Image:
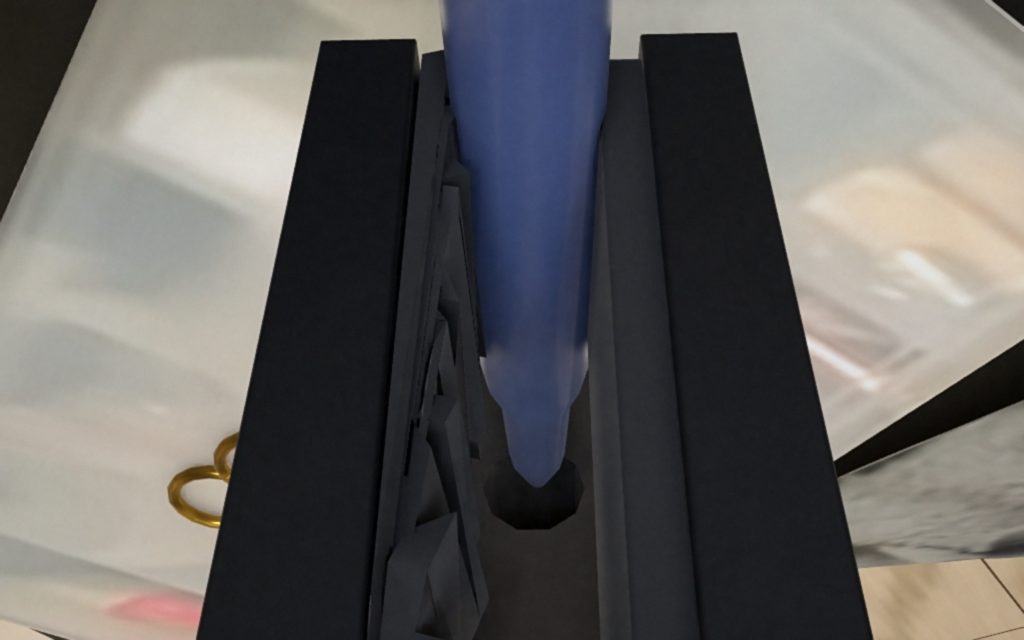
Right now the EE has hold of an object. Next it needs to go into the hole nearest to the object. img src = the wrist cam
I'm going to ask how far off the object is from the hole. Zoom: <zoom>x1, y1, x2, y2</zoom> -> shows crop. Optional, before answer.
<zoom>340, 160, 730, 550</zoom>
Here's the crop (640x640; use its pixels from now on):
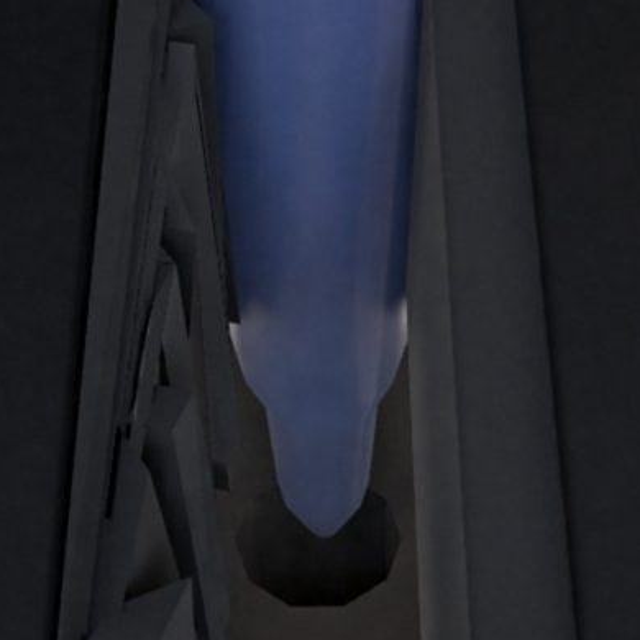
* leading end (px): x=324, y=524
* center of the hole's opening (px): x=318, y=538
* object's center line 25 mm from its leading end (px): x=320, y=355
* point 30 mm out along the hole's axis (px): x=304, y=241
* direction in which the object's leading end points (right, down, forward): [0.03, 0.52, 0.86]
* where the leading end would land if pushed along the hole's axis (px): x=324, y=540
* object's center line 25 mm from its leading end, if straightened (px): x=314, y=279

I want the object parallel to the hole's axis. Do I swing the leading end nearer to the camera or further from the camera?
nearer

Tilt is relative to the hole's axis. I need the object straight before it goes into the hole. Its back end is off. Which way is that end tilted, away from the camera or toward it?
Toward the camera.

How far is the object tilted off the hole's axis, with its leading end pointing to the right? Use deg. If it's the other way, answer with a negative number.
0

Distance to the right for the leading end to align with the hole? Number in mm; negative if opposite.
0

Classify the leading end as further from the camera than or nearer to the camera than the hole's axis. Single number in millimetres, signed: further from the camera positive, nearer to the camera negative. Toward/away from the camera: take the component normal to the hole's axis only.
0
